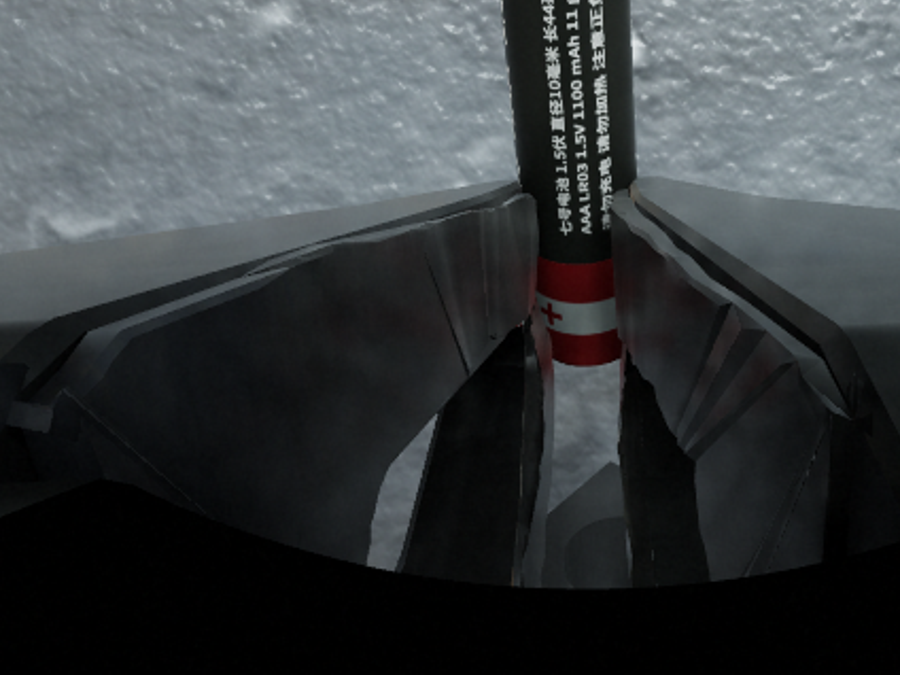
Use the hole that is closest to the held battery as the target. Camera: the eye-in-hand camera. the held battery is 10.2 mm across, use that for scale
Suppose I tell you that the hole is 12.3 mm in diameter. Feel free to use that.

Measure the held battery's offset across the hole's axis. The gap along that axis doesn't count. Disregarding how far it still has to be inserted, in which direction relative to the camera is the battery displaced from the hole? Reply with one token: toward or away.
toward
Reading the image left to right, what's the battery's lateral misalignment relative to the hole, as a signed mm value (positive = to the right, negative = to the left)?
-2 mm
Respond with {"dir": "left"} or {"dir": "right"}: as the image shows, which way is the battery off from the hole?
{"dir": "left"}
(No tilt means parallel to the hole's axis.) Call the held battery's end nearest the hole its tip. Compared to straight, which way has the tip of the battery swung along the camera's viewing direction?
Away from the camera
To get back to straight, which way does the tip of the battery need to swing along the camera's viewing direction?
Toward the camera
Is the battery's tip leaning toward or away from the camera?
It's leaning away from the camera.
